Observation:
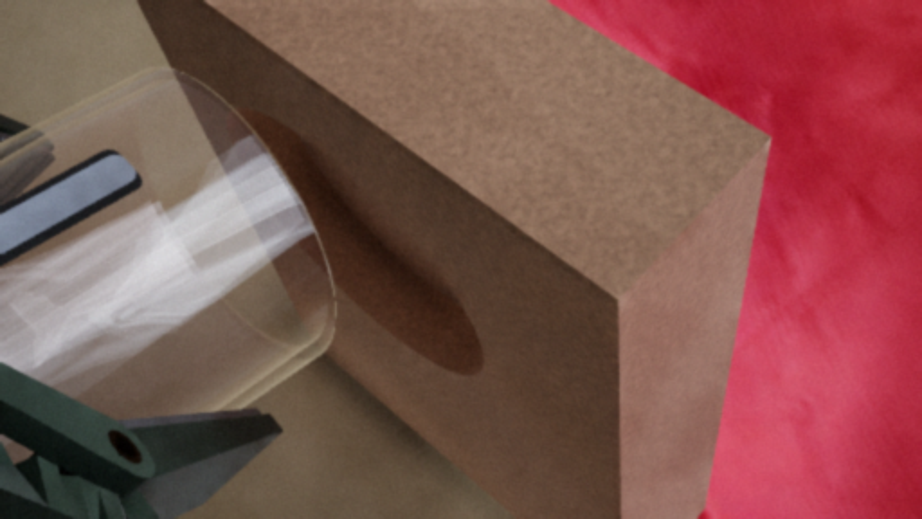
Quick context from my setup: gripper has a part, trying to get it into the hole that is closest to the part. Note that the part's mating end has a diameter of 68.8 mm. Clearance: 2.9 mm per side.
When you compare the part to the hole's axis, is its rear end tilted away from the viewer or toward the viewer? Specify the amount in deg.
13° toward
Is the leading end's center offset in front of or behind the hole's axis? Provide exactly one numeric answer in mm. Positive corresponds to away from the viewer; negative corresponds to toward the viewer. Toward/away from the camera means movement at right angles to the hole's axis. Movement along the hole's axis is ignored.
+6.2
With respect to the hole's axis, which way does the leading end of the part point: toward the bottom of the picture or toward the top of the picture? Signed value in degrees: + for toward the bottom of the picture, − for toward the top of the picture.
+10
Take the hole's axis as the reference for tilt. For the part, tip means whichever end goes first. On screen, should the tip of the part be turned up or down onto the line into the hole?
up
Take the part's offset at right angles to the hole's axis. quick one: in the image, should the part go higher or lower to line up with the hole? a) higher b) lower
b
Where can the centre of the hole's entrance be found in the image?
(352, 247)
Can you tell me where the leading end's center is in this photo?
(230, 217)
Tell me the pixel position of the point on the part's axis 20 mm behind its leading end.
(150, 264)
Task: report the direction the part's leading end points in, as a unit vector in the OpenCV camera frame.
[0.70, -0.49, 0.51]
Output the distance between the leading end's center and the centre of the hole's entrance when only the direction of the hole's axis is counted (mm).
13.2
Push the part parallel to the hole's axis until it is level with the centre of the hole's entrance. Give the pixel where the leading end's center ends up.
(275, 175)
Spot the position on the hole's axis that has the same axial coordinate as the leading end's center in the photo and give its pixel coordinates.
(306, 290)
